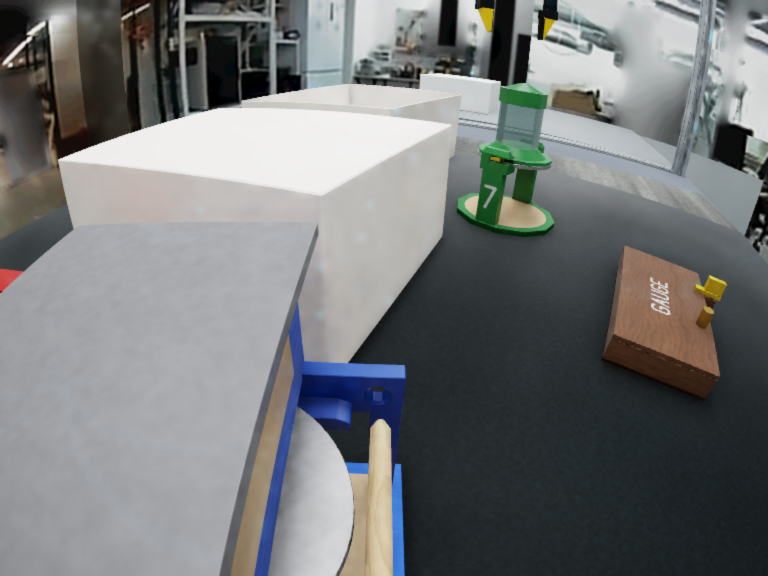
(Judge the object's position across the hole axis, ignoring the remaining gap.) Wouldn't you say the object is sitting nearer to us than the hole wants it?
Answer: No
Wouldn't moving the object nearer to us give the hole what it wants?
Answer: Yes
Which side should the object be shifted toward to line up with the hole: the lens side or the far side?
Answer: the lens side
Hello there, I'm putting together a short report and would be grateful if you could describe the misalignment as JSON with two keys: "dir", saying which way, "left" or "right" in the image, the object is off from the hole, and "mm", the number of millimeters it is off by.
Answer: {"dir": "right", "mm": 1}
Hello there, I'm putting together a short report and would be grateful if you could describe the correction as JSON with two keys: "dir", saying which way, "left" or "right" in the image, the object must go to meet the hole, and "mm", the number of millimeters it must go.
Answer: {"dir": "left", "mm": 1}
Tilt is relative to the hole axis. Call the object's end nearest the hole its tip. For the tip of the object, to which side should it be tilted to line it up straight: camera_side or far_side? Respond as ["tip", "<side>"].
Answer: ["tip", "camera_side"]
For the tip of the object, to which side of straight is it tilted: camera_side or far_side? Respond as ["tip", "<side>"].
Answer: ["tip", "far_side"]
